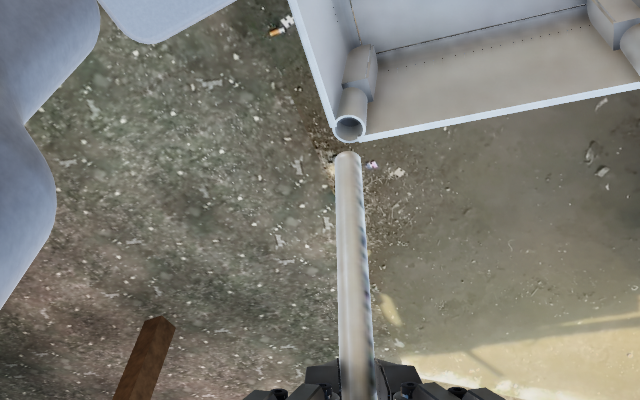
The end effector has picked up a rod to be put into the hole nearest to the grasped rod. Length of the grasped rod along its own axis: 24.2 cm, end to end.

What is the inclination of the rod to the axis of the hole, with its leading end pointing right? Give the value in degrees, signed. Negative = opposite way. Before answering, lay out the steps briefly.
Leading end at (347, 160)
50 mm back along its center line: (351, 231)
If it were straight, that would be at (341, 222)
The difference has a component of 10.1 px right
At about 2.09 px/mm, that's 10.1 / 2.09 = 4.8 mm
Its tail end leans asin(4.8 / 50) = 6° that way, so its leading end points left
Answer: -6
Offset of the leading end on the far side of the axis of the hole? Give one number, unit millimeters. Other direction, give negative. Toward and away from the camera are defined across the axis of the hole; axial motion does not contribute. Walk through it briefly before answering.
Leading end at (347, 160), hole at (348, 129)
Gap along the axis ≈ 10.2 mm
Pushed straight in, it lands at (348, 149)
Its miss has a component of 20.4 px to the far side
Scale that way ≈ 1.52 px/mm
Offset = 20.4 / 1.52 = 13.4 mm
Answer: 13.4
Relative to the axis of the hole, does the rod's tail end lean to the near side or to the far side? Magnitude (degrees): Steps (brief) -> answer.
If it were straight, the rod would be seen about 36° from end-on
It's seen about 43° from end-on
Its tail end leans 43 - 36 = 7° to the far side, so its leading end points to the near side
Answer: 7° to the far side
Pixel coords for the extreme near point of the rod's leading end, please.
(348, 150)
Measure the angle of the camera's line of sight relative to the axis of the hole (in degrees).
33
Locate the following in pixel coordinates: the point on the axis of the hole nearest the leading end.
(347, 139)
